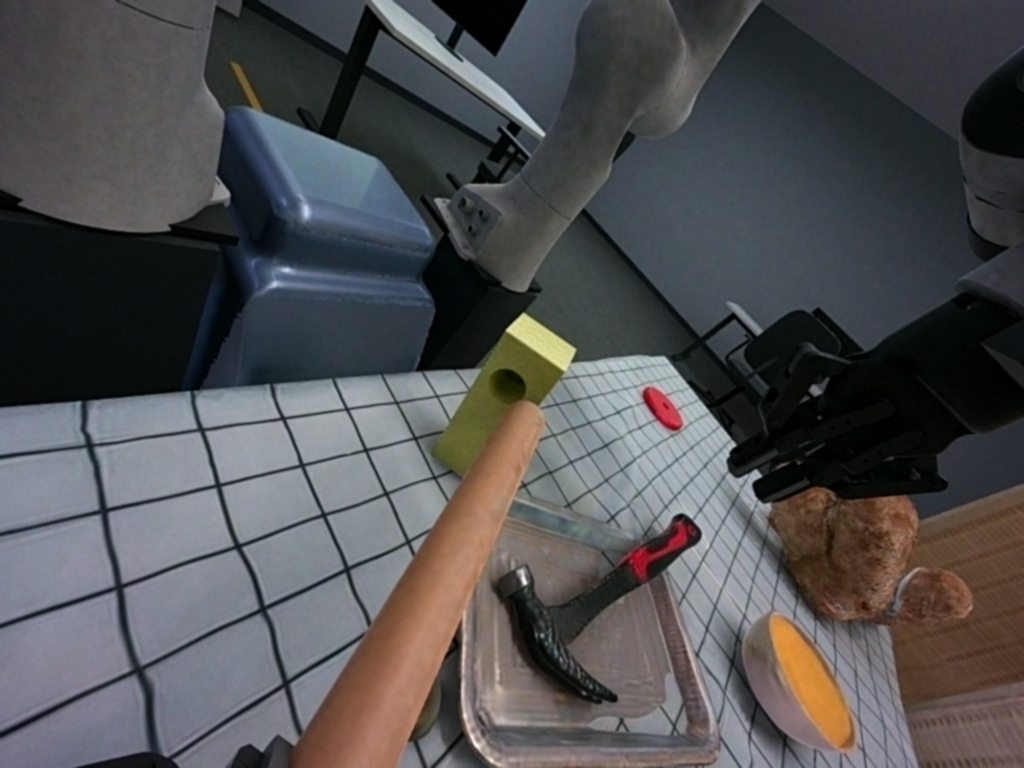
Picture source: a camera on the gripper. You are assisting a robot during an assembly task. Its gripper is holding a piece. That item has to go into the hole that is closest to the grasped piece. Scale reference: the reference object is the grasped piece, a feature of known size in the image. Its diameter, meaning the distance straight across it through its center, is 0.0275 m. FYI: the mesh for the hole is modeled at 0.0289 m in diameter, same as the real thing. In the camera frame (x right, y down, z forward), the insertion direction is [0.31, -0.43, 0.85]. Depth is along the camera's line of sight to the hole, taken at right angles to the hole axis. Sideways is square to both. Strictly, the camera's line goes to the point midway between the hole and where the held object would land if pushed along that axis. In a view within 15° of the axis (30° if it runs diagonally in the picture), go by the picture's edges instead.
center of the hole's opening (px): [506, 387]
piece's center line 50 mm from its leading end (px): [500, 465]
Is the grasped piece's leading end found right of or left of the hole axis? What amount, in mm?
right, 22.3 mm
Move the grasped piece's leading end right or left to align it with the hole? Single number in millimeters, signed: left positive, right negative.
22.3
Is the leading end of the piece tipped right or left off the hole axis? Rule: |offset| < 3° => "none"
none
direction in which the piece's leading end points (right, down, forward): [0.30, -0.45, 0.84]
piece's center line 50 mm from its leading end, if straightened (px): [500, 463]
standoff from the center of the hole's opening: 27.3 mm
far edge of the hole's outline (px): [498, 401]
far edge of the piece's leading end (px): [516, 431]
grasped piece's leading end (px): [525, 418]
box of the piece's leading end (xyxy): [505, 399, 545, 435]
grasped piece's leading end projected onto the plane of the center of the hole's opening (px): [536, 398]
